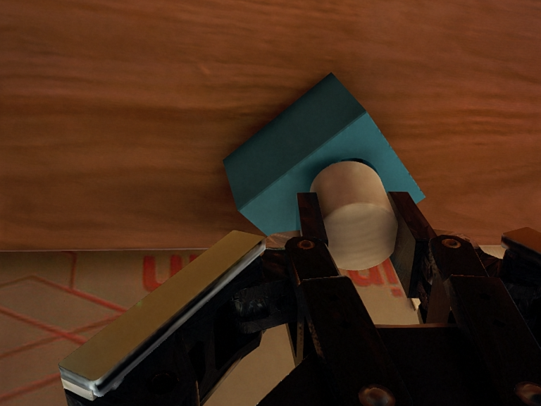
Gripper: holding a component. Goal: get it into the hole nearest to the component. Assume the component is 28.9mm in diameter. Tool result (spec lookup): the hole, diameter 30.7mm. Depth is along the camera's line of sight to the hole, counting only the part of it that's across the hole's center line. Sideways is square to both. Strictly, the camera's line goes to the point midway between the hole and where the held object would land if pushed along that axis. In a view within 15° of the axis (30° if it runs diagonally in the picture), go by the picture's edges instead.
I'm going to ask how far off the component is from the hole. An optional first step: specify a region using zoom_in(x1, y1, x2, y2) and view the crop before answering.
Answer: zoom_in(270, 70, 450, 250)
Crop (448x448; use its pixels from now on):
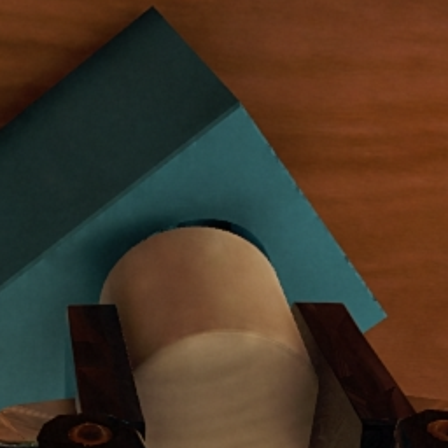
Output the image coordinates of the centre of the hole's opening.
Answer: (186, 298)
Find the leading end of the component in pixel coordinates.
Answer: (189, 306)
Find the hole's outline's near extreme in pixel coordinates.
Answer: (147, 237)
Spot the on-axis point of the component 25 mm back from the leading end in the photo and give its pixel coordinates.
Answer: (213, 399)
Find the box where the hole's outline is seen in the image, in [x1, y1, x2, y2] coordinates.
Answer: [99, 219, 271, 370]
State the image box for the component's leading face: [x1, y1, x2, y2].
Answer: [99, 225, 280, 380]
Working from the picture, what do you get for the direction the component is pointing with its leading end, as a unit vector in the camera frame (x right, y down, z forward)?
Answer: [0.00, -0.54, 0.84]
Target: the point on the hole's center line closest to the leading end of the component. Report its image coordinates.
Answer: (204, 327)
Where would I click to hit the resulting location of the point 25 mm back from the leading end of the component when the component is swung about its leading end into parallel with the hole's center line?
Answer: (252, 407)
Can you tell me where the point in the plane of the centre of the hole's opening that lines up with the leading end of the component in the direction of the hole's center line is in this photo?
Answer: (170, 276)
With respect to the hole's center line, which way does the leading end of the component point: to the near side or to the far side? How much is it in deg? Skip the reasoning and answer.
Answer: Far side, 11°
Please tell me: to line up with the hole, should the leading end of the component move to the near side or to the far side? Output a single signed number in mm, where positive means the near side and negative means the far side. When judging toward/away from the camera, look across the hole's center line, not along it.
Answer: -6
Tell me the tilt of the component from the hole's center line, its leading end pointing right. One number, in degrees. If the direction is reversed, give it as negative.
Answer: +9
